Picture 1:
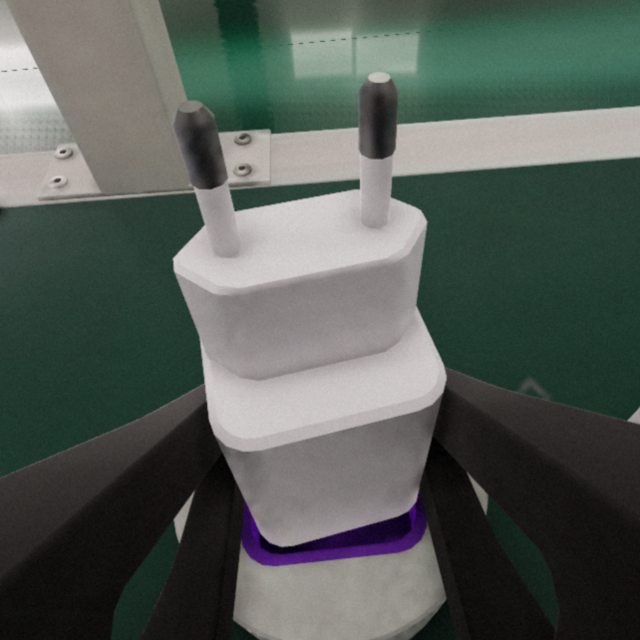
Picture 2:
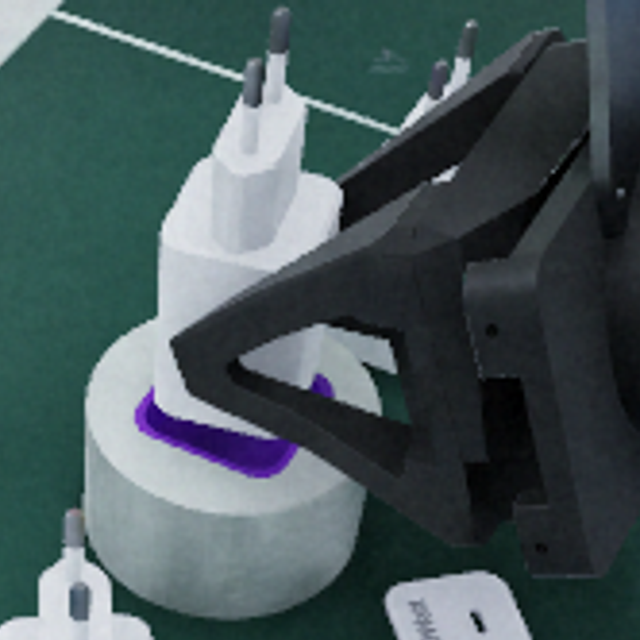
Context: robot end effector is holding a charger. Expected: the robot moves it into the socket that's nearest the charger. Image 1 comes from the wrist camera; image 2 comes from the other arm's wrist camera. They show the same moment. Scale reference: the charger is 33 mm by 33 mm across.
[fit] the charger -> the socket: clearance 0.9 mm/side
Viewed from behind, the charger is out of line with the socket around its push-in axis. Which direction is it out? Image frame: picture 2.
Counterclockwise

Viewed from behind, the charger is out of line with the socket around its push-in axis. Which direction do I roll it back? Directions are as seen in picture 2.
Clockwise

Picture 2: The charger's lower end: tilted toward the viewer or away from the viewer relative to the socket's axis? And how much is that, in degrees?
toward, 1°

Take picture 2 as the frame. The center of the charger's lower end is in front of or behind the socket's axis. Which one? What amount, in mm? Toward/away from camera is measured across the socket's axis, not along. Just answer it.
in front, 0.4 mm

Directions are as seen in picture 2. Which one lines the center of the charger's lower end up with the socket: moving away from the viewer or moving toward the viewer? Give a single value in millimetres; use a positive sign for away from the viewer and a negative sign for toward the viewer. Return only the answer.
+0.4

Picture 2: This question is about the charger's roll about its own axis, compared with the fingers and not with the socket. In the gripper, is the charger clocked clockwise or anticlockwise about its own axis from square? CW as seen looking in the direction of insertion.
anticlockwise
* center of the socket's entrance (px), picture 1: (329, 465)
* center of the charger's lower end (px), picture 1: (326, 454)
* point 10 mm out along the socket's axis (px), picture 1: (327, 447)
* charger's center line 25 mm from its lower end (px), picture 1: (319, 394)
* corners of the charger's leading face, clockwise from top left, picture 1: (239, 406), (377, 374), (427, 509), (262, 555)
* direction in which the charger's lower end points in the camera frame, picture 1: [0.02, 0.63, 0.78]
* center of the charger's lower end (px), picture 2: (237, 382)
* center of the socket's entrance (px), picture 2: (234, 404)
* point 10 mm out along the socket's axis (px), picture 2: (238, 369)
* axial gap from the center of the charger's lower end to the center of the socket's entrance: 6.8 mm
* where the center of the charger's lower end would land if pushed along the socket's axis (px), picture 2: (234, 405)
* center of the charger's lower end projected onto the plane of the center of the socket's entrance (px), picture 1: (328, 466)

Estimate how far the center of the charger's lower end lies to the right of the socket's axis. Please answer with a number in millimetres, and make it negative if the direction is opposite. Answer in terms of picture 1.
-0.4
